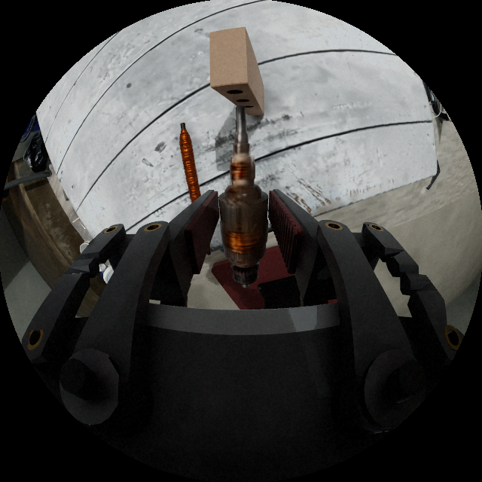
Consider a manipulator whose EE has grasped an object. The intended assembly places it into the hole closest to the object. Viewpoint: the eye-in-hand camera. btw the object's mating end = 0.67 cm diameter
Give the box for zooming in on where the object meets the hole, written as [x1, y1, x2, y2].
[180, 70, 280, 170]
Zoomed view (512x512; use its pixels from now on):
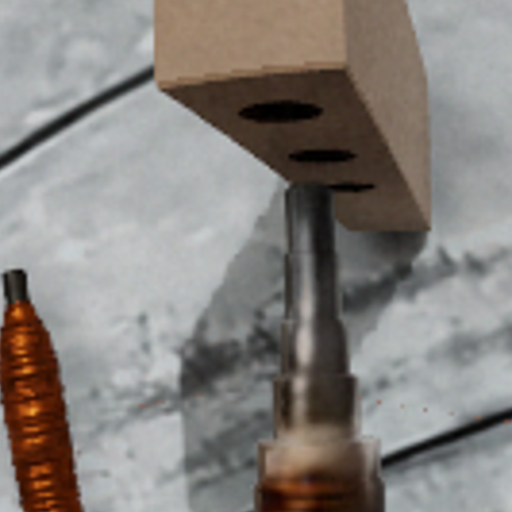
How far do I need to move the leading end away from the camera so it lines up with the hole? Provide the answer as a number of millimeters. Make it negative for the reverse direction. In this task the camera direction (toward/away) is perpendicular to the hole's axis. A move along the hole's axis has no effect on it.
-4.3
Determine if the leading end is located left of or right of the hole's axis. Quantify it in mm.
Left, 1.6 mm
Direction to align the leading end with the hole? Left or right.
Right
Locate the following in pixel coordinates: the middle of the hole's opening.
x=322, y=156
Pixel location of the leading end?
x=308, y=185
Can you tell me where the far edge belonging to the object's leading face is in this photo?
x=309, y=190
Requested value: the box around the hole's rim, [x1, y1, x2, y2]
[288, 149, 356, 163]
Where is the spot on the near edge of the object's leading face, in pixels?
x=308, y=181
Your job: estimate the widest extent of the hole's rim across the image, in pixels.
68 px
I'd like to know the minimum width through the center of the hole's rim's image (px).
14 px
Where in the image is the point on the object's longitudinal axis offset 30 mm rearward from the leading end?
x=317, y=419
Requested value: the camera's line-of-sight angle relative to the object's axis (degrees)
78°
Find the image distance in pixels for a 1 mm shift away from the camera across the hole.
1.8
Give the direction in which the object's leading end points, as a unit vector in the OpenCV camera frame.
[-0.03, -0.83, -0.56]
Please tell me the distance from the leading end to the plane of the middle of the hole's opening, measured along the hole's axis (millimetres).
2.9 mm
